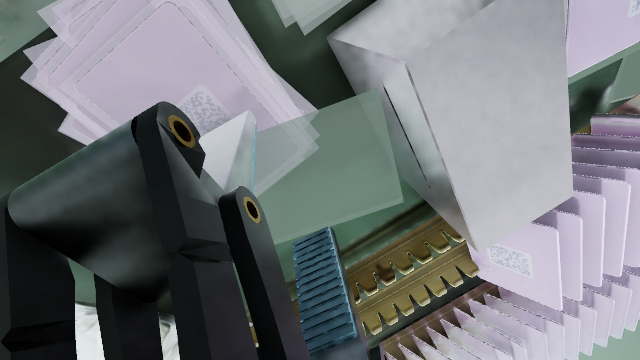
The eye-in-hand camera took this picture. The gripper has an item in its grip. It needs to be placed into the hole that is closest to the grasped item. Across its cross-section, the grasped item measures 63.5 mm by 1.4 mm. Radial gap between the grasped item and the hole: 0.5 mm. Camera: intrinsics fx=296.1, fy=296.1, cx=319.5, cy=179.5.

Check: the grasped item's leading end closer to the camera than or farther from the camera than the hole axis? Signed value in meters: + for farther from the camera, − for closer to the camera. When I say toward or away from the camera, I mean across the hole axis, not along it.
0.005
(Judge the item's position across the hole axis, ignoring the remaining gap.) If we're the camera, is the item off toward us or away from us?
away from us
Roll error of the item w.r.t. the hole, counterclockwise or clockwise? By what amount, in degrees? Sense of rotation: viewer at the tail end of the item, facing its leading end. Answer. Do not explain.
counterclockwise, 0.9°
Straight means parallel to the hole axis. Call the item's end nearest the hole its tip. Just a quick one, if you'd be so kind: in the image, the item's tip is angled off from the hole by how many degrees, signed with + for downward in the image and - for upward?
+14.6°
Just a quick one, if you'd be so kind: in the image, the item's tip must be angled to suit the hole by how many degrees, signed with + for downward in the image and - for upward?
-14.6°
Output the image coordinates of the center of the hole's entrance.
(409, 142)
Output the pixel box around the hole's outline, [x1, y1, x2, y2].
[381, 80, 430, 190]
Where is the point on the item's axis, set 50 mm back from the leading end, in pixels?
(292, 187)
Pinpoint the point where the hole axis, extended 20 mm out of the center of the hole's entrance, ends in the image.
(371, 167)
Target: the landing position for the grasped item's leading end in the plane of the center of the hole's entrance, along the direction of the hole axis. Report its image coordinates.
(406, 143)
